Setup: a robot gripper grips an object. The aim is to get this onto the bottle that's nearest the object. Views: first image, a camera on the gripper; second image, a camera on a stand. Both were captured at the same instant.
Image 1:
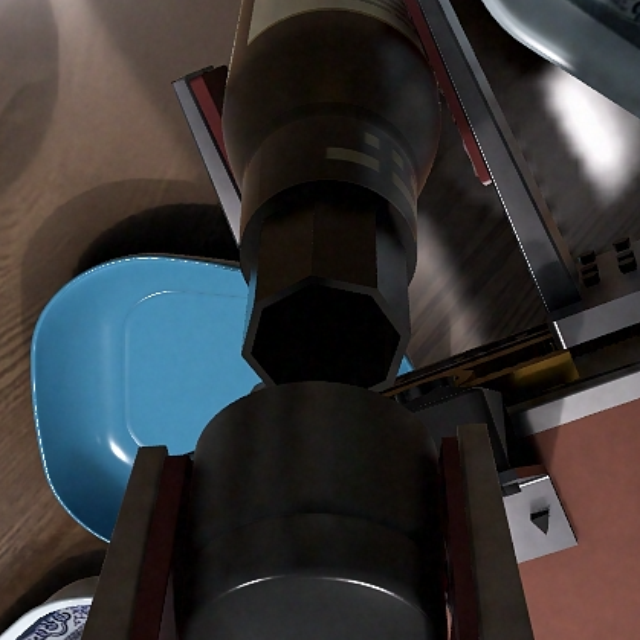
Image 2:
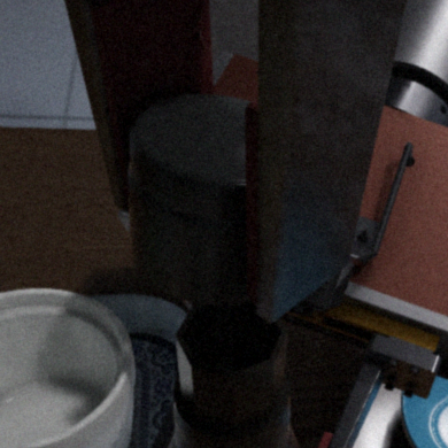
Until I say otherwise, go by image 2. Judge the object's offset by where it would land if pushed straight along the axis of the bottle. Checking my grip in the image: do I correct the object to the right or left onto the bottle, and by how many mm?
Right, 3.1 mm
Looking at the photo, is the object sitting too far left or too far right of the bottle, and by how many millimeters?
Too far left, 3.1 mm
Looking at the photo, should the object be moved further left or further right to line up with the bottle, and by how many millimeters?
Further right, 3.1 mm
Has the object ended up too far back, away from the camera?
No
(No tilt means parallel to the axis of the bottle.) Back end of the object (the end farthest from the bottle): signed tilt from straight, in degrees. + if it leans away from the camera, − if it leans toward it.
4°
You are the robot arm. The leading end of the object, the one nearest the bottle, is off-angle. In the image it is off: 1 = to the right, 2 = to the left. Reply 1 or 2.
2
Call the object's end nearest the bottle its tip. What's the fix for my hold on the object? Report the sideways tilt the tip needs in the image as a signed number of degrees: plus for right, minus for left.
5°
